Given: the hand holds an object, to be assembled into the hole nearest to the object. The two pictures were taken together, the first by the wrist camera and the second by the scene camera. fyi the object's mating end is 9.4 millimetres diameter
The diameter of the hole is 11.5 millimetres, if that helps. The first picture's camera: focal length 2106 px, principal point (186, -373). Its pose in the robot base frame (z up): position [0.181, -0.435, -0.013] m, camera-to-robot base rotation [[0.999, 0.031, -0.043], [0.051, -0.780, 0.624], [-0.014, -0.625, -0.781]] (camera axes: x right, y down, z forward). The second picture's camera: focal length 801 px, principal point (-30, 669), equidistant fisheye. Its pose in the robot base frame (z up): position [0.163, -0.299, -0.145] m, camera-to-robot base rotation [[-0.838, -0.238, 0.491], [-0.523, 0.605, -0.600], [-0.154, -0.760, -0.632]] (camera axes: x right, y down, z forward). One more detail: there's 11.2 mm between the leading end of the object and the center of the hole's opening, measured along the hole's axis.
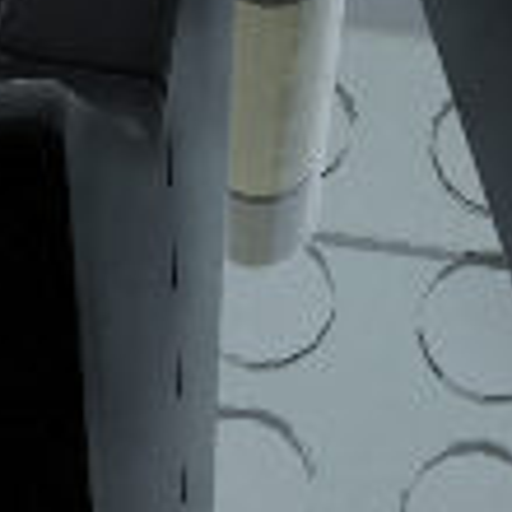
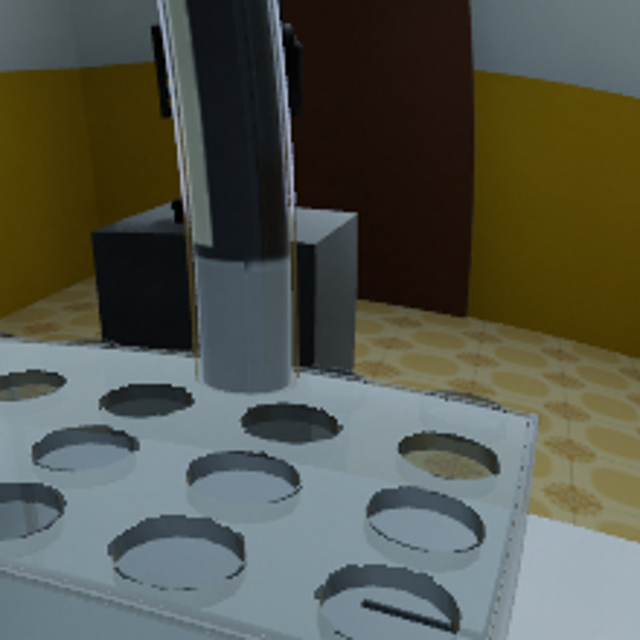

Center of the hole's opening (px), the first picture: (261, 291)
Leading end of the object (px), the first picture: (255, 216)
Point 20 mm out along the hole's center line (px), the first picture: (265, 190)
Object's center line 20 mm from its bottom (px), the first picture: (263, 99)
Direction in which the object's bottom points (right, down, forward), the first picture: [0.00, 0.63, 0.78]
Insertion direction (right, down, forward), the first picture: [0.01, 0.62, 0.78]
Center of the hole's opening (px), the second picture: (243, 477)
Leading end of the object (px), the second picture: (246, 378)
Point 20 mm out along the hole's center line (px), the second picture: (242, 281)
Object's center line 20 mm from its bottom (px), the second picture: (235, 161)
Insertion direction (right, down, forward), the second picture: [0.15, 0.76, 0.63]
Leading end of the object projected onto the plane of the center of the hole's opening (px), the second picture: (245, 485)
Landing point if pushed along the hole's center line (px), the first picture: (254, 271)

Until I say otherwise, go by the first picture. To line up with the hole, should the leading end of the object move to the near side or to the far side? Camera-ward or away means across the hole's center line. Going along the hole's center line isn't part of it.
Near side

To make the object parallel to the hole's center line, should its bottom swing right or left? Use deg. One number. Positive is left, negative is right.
-1
